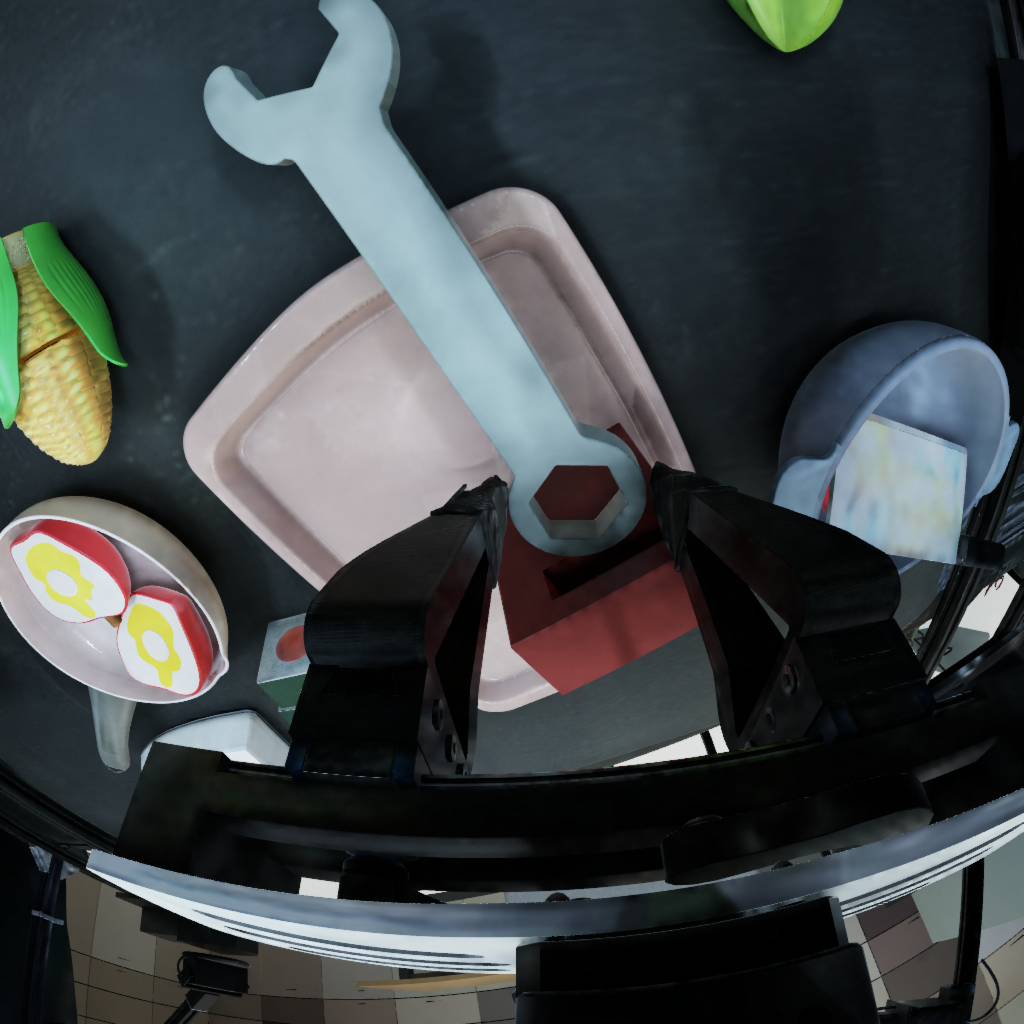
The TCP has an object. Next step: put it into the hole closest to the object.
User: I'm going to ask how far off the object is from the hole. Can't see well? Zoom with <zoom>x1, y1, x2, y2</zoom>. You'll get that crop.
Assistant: <zoom>230, 200, 820, 790</zoom>
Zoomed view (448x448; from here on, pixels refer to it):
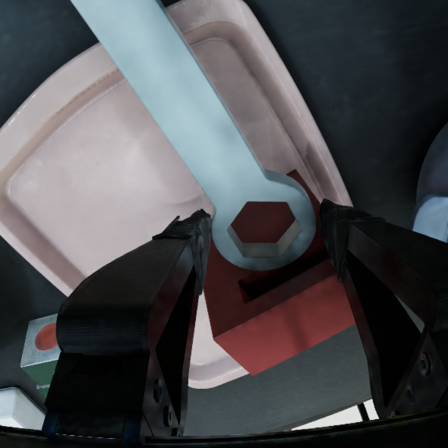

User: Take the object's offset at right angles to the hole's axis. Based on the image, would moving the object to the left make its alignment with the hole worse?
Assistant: No

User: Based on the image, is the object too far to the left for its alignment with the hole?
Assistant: No

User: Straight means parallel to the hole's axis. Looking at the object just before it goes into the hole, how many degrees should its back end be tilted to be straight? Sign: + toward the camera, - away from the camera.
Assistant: +6°

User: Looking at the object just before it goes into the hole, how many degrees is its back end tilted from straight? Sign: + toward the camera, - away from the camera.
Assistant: -6°

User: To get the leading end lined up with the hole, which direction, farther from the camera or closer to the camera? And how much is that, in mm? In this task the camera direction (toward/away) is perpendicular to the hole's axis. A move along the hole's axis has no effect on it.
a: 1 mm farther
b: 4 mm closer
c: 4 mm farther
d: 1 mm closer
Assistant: b

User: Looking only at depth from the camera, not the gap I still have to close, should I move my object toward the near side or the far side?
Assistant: Toward the near side.

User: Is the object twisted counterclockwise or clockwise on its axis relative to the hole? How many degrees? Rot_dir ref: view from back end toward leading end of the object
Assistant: 6° clockwise

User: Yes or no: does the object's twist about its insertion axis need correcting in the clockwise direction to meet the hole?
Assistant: No

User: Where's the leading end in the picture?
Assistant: x=284, y=258

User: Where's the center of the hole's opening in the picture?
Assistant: x=282, y=269

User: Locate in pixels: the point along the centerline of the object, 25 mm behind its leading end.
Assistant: x=255, y=210

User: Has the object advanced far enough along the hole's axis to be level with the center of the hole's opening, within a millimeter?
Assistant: yes

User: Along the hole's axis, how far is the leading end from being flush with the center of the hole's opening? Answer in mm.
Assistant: 1 mm

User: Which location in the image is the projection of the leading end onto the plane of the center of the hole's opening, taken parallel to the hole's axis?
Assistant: x=285, y=259

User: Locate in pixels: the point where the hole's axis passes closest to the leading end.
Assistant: x=281, y=268

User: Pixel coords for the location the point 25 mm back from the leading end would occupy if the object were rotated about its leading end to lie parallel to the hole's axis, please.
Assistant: x=256, y=214
